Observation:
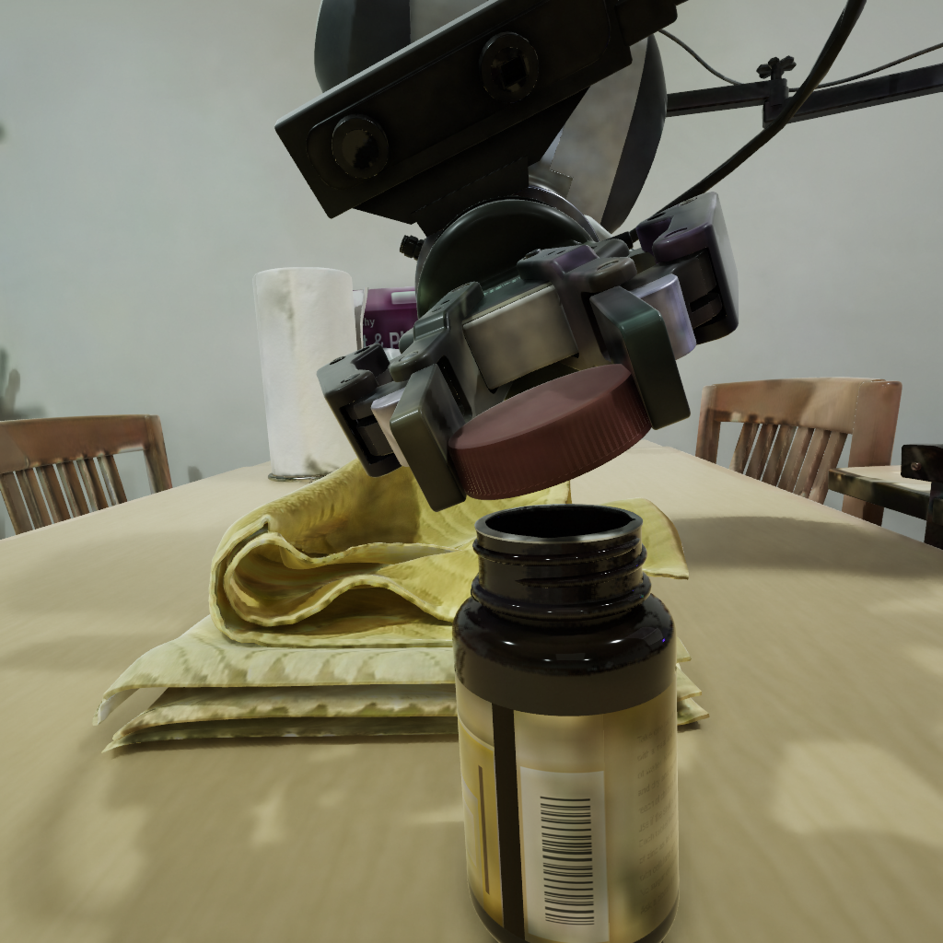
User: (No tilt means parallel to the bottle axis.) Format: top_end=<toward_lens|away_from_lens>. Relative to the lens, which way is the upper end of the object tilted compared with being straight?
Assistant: top_end=toward_lens

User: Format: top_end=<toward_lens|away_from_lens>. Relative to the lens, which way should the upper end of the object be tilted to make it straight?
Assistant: top_end=away_from_lens

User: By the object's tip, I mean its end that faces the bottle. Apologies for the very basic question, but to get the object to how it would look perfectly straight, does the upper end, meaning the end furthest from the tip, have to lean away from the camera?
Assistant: Yes

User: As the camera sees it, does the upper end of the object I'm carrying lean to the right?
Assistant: No

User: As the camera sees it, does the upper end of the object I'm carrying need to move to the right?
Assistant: Yes

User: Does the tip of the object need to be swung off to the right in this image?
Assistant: No.
